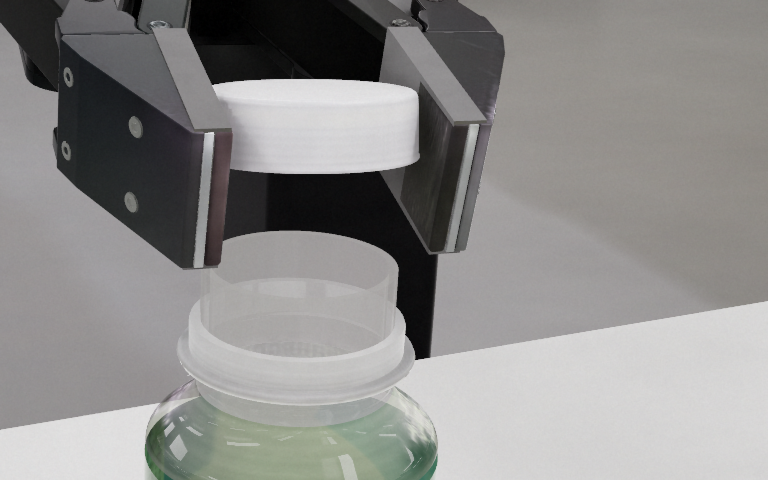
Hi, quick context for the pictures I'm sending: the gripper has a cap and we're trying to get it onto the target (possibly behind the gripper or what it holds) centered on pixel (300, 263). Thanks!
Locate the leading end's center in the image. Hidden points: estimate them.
(308, 156)

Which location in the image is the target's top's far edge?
(301, 230)

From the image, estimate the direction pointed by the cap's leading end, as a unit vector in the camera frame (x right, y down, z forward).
[-0.01, 0.98, 0.20]

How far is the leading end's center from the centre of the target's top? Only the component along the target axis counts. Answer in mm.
18 mm

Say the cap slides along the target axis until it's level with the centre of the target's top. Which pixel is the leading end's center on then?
(304, 250)

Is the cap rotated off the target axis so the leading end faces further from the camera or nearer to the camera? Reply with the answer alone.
Nearer

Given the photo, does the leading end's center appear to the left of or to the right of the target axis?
Right

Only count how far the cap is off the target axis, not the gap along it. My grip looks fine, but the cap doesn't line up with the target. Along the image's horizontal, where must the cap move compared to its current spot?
To the left of it.

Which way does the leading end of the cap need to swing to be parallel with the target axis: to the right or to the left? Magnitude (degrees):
Left, 2°

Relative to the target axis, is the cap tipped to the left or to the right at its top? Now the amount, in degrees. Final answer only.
Left, 2°

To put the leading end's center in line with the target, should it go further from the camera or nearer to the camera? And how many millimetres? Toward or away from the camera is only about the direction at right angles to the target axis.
Nearer, 7 mm

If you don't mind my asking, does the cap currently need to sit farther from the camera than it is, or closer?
closer
